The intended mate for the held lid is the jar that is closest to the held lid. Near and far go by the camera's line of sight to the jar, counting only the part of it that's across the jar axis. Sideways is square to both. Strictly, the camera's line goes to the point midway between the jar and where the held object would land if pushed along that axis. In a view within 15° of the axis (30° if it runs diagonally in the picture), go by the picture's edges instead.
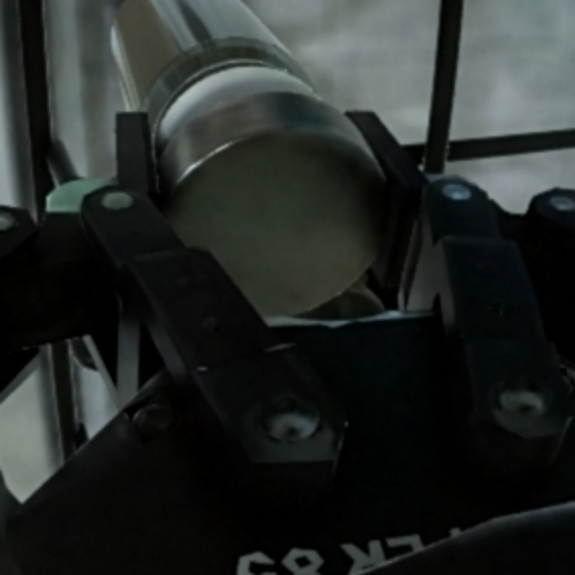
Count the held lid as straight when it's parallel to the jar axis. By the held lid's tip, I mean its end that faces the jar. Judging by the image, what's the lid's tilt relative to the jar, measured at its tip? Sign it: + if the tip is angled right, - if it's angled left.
6°
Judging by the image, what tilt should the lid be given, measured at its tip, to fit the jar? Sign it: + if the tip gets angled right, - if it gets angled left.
-6°
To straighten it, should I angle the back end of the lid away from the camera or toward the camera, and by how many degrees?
Toward the camera, 5 degrees
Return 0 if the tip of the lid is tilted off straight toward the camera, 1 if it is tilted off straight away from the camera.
0
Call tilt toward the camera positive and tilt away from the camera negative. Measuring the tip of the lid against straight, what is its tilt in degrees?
+5°
